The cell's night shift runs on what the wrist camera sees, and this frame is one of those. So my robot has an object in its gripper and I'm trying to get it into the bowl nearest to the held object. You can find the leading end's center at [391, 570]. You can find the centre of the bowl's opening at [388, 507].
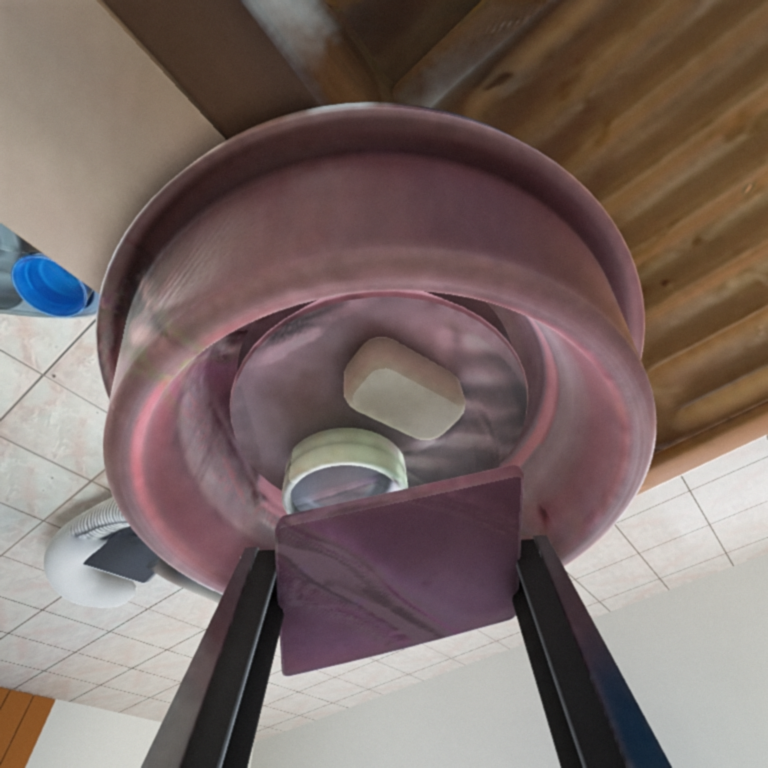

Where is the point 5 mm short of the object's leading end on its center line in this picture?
[391, 583]
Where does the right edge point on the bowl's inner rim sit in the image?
[619, 485]
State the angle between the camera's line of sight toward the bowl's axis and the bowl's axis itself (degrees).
53 deg
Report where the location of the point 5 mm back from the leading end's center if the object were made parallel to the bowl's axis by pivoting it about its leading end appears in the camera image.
[392, 585]
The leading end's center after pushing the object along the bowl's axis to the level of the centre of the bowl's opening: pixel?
[388, 543]
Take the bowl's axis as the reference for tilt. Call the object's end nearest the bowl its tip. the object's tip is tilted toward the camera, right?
no
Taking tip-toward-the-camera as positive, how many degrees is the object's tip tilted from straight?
-11 degrees
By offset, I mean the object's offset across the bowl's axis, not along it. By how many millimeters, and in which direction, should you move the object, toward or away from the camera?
20 mm toward the camera
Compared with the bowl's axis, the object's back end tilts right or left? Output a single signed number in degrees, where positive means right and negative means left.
-3
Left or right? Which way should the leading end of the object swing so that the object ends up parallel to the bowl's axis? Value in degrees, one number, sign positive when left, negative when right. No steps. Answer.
3
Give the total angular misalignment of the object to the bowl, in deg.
11 deg
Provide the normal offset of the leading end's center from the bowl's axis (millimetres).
20 mm
